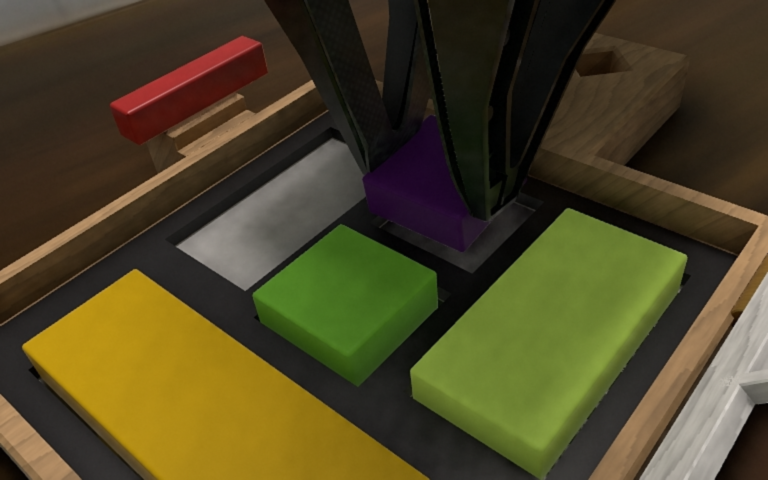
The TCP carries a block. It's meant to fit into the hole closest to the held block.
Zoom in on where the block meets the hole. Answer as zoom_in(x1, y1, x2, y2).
zoom_in(290, 10, 630, 350)
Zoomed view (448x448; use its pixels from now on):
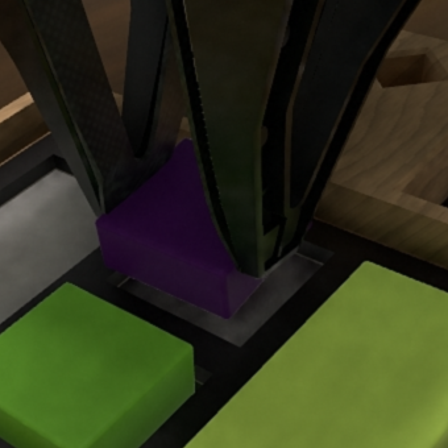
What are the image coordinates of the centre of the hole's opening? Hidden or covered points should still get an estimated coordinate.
(219, 266)
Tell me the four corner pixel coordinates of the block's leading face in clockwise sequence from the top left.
(103, 267), (190, 181), (313, 226), (228, 323)
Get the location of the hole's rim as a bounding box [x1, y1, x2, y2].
[103, 199, 336, 347]
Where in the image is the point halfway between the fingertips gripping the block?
(195, 219)
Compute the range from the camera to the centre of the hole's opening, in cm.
16.8 cm
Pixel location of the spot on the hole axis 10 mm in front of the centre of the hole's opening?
(218, 222)
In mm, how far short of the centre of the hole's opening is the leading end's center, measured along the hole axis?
3 mm
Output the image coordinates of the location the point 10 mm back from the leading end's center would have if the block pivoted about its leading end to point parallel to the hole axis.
(206, 201)
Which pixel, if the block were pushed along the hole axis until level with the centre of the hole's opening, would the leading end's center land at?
(208, 259)
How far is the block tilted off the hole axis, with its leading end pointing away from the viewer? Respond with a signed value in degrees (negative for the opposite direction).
+4.2
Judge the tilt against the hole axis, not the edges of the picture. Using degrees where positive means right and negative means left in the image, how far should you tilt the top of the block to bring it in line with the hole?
3.9°
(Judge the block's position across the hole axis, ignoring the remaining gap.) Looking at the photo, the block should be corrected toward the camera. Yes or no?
Yes
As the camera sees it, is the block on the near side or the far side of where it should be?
the far side
